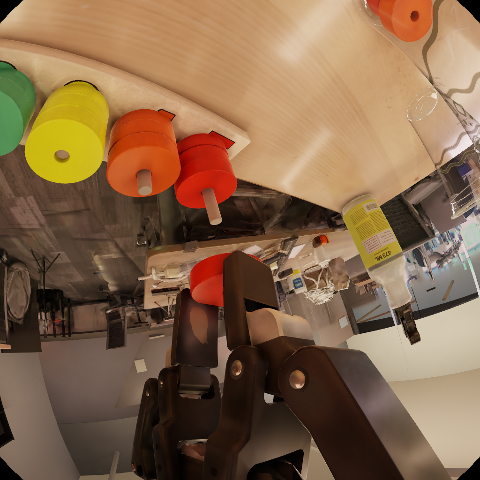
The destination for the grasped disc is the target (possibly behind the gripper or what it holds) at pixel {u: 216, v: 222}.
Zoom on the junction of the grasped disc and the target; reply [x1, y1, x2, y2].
[170, 200, 270, 300]
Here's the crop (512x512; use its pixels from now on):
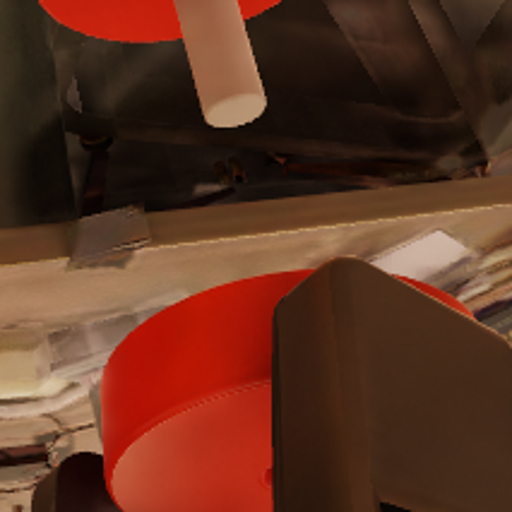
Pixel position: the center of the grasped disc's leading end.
(293, 376)
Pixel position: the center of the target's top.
(236, 113)
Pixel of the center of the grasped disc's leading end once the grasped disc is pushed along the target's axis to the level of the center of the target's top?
(217, 109)
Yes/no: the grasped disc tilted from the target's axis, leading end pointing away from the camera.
Yes
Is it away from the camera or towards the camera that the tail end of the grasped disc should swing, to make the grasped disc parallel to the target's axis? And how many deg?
Away, 16°
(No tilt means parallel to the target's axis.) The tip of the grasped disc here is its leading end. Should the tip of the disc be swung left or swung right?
It should be swung left.
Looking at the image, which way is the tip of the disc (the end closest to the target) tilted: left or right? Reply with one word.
right
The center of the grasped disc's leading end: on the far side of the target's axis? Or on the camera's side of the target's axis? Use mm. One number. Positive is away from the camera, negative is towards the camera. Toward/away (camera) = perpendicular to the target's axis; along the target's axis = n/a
-2.0
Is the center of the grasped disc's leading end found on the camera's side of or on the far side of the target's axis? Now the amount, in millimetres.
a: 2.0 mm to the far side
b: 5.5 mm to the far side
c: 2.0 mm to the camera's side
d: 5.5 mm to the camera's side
c
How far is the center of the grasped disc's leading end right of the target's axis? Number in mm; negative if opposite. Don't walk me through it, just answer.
-1.8
